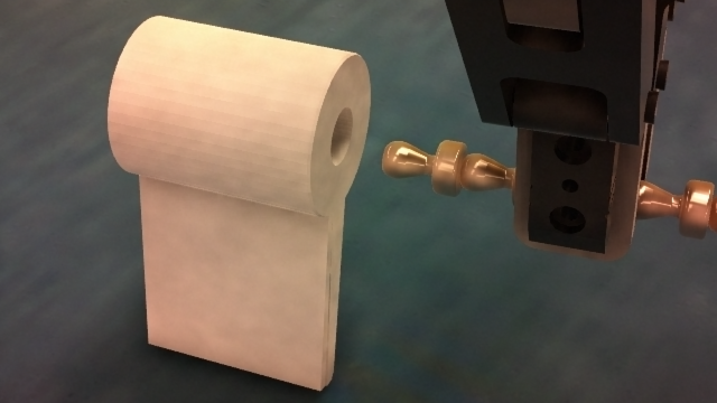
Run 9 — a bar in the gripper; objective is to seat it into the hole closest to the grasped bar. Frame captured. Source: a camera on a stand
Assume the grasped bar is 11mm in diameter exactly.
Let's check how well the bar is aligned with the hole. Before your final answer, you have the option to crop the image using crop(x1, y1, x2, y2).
crop(300, 10, 570, 280)
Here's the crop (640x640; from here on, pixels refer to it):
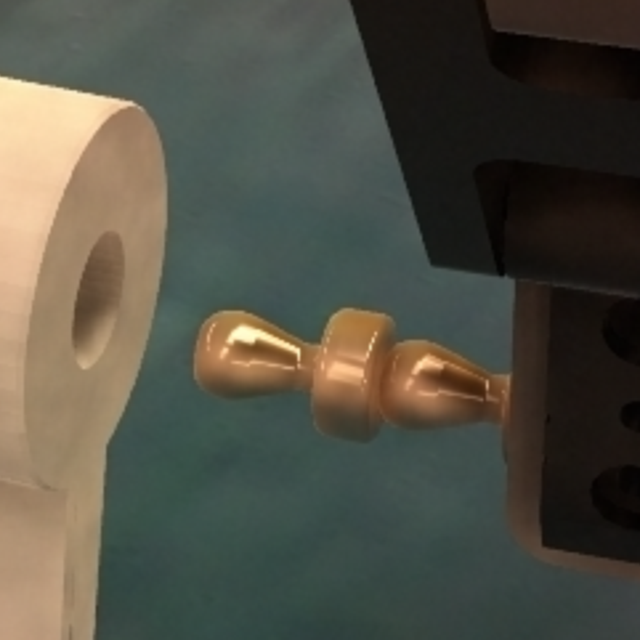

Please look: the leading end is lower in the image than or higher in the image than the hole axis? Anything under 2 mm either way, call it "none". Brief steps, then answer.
Leading end at [200, 350], hole at [98, 299]
Gap along the axis ≈ 9.8 mm
Pushed straight in, it lands at [93, 327]
Its miss has a component of 28.6 px toward the bottom of the picture
Scale that way ≈ 11.63 px/mm
Offset = 28.6 / 11.63 = 2.5 mm
Final answer: lower

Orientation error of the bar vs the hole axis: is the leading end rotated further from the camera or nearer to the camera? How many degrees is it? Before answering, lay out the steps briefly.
If it were straight, the bar would be seen about 74° from end-on
It's seen about 76° from end-on
Its tail end leans 76 - 74 = 2° further from the camera, so its leading end points nearer to the camera
Final answer: nearer, 2°

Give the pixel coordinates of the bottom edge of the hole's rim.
[84, 368]

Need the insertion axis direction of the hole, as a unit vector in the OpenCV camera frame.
[-0.93, -0.21, 0.29]

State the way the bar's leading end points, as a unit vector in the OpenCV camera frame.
[-0.95, -0.17, 0.26]

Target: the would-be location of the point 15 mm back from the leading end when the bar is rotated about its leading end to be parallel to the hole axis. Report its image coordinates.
[369, 386]
